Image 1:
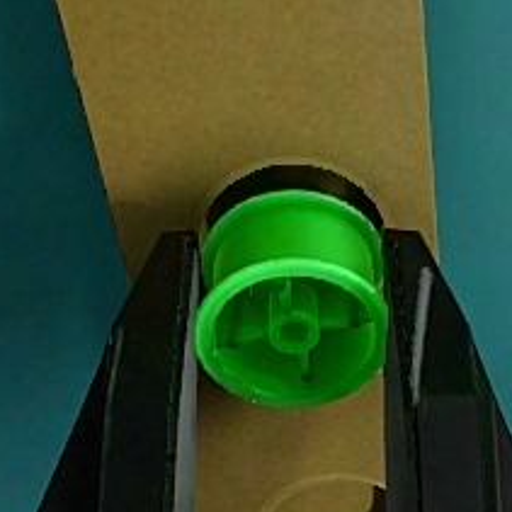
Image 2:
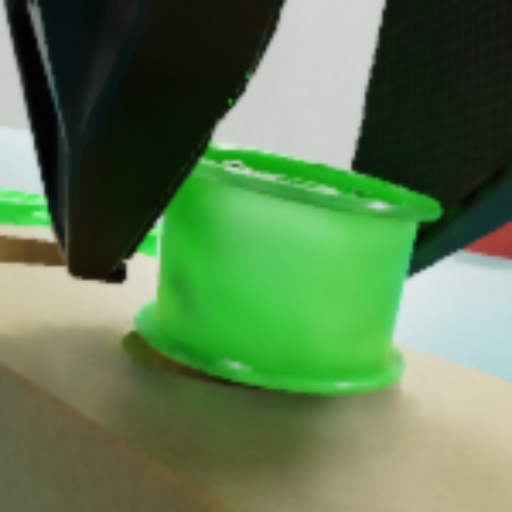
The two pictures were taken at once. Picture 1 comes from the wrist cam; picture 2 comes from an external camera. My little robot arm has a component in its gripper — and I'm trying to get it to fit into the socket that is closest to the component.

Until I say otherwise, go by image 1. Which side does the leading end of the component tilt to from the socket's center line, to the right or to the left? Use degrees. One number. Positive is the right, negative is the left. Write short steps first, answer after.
Leading end at [293, 264]
10 mm back along its center line: [293, 310]
If it were straight, that would be at [292, 304]
The difference has a component of 1.1 px to the right
At about 7.35 px/mm, that's 1.1 / 7.35 = 0.1 mm
Its rear end leans asin(0.1 / 10) = 1° that way, so its leading end points to the left
Answer: -1
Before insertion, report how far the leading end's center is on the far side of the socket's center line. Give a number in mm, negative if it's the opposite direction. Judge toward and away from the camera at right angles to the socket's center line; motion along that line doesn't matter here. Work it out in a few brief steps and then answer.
Image 1: leading end at [293, 264], socket at [293, 248]
Image 2: leading end at [274, 344], socket at [263, 352]
Let g be the gap along the axis, d the offset away from image 1's camera, and s the offset to the right in image 1
s ≈ 0.1 mm
In image 1 it looks 2.3 mm out along the axis: 0.53 g + 0.85 d = 2.3
In image 2 it looks 1.0 mm out along the axis: 0.97 g - 0.2 d + 0.11 s = 1.0
Solving: g = 1.4 mm, d = 1.8 mm
Answer: +1.8
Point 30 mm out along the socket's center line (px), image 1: [290, 381]
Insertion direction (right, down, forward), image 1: [-0.01, -0.55, 0.84]
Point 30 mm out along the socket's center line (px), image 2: [289, 6]
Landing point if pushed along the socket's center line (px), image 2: [273, 357]
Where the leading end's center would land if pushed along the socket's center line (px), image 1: [293, 259]
